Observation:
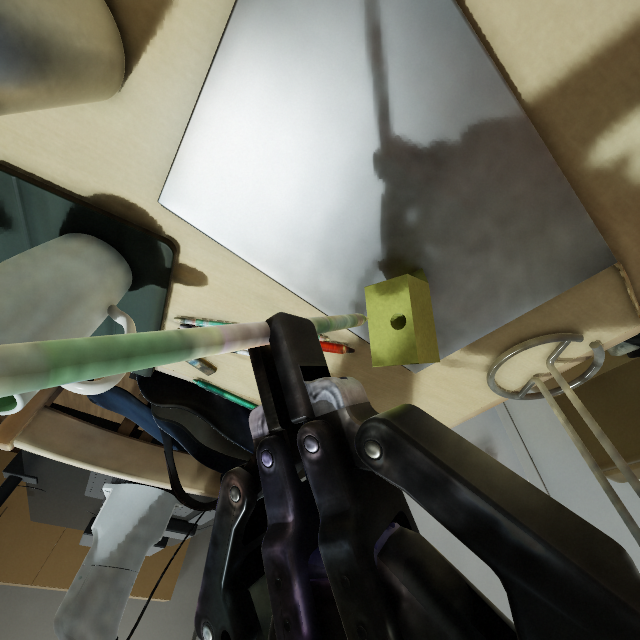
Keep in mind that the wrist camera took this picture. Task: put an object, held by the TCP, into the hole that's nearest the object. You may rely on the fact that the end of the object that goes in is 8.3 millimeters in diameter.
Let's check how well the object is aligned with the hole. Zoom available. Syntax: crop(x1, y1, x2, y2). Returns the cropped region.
crop(340, 260, 440, 360)
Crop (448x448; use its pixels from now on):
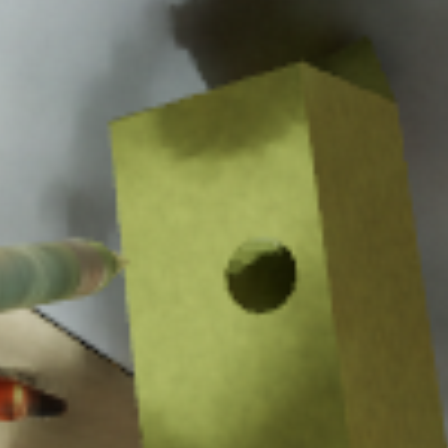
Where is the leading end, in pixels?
(124,261)
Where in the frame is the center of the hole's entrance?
(260,275)
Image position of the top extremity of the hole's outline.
(267,236)
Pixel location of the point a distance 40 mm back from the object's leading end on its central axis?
(19,276)
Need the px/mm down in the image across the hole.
5.7
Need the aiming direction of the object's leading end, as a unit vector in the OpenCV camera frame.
[0.49, -0.05, 0.87]
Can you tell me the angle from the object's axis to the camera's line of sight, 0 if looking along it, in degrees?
19.7°
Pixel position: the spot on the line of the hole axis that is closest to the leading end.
(152,257)
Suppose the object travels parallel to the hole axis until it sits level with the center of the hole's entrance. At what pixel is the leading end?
(233,278)
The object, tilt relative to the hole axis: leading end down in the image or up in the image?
up
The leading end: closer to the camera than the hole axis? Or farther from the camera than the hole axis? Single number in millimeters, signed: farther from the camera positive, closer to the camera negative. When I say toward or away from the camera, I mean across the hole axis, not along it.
5.0
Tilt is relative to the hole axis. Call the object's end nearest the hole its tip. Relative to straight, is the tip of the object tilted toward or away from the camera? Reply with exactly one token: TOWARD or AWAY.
AWAY
